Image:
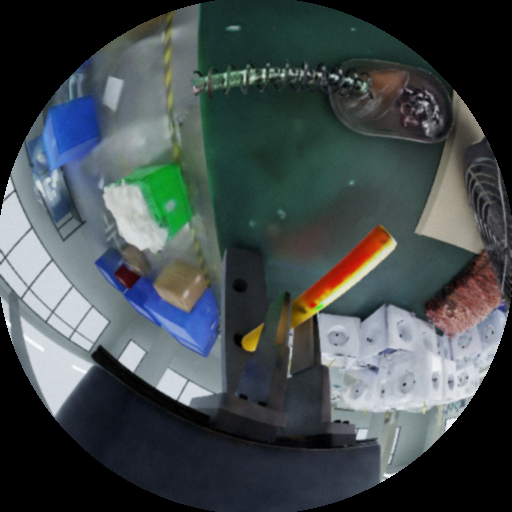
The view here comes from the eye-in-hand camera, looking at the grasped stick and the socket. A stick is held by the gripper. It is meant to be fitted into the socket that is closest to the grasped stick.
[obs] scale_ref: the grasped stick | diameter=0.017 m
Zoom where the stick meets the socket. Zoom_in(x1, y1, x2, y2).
zoom_in(190, 300, 290, 400)
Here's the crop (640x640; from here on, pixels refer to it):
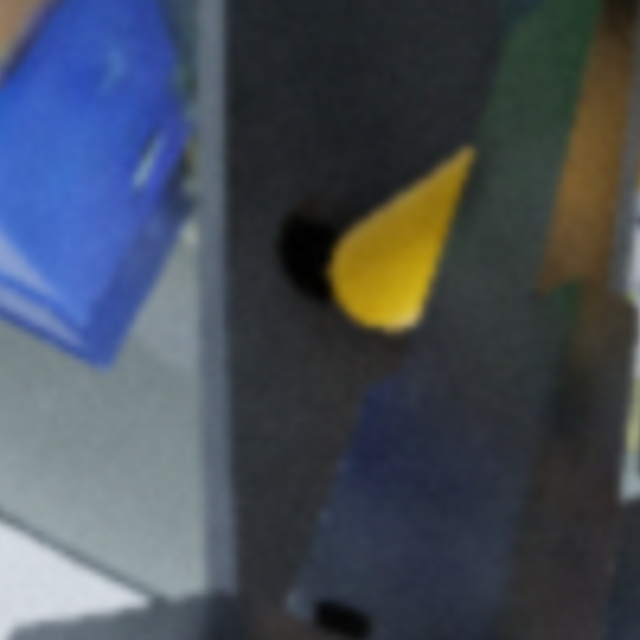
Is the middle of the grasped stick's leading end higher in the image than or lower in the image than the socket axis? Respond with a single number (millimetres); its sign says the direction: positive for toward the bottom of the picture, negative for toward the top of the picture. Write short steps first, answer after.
Leading end at (373, 281), socket at (334, 248)
Gap along the axis ≈ 6.2 mm
Pushed straight in, it lands at (362, 287)
Its miss has a component of 37.5 px toward the bottom of the picture
Scale that way ≈ 6.06 px/mm
Offset = 37.5 / 6.06 = 6.2 mm
So: 6.2
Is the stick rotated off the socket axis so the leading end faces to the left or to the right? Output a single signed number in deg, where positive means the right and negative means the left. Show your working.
Leading end at (373, 281)
10 mm back along its center line: (410, 259)
If it were straight, that would be at (393, 269)
The difference has a component of 18.3 px to the right
At about 6.65 px/mm, that's 18.3 / 6.65 = 2.8 mm
Its rear end leans asin(2.8 / 10) = 16° that way, so its leading end points to the left
So: -16
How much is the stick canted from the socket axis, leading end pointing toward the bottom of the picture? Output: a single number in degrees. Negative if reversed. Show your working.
Leading end at (373, 281)
10 mm back along its center line: (410, 259)
If it were straight, that would be at (393, 269)
The difference has a component of 12.5 px toward the top of the picture
At about 6.56 px/mm, that's 12.5 / 6.56 = 1.9 mm
Its rear end leans asin(1.9 / 10) = 11° that way, so its leading end points toward the bottom of the picture
So: 11
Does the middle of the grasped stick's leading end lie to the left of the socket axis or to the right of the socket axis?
Right
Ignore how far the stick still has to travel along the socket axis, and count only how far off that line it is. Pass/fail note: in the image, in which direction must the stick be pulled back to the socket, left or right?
Left
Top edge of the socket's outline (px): (335, 193)
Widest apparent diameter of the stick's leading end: 104 px
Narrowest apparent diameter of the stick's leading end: 81 px
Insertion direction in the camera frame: [-0.32, 0.60, 0.74]
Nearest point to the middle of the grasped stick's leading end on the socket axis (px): (344, 240)
